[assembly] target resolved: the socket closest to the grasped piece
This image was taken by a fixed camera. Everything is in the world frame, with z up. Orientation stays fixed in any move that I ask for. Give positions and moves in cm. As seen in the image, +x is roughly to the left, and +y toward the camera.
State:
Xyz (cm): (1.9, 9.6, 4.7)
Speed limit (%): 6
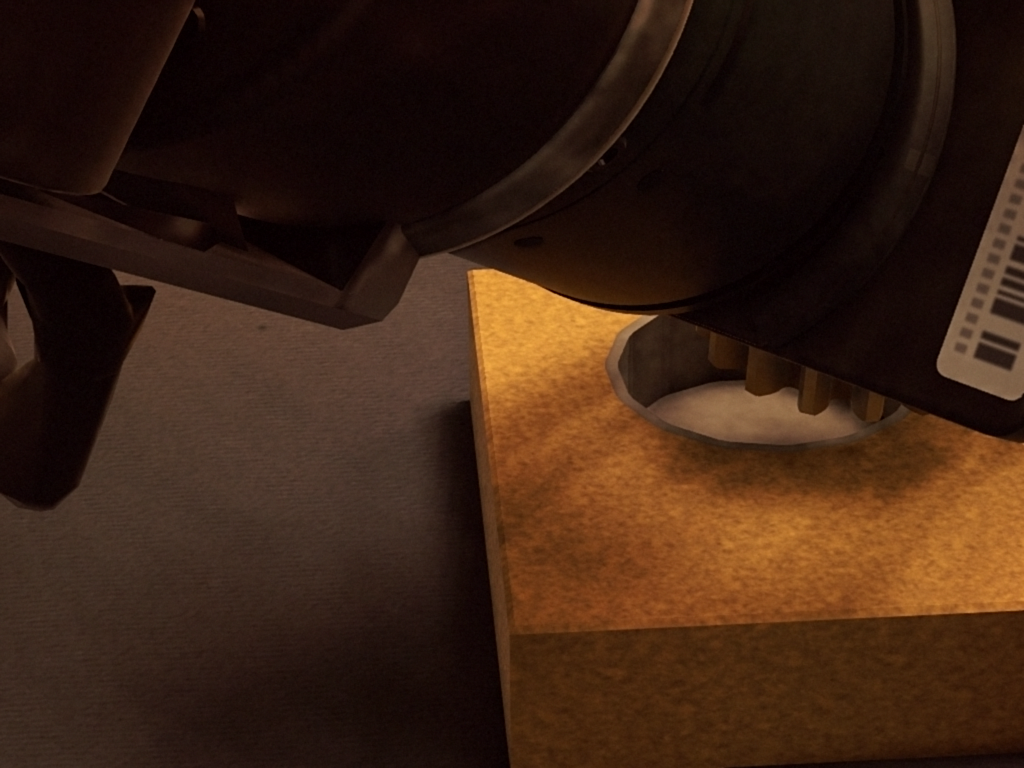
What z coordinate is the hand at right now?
4.7 cm
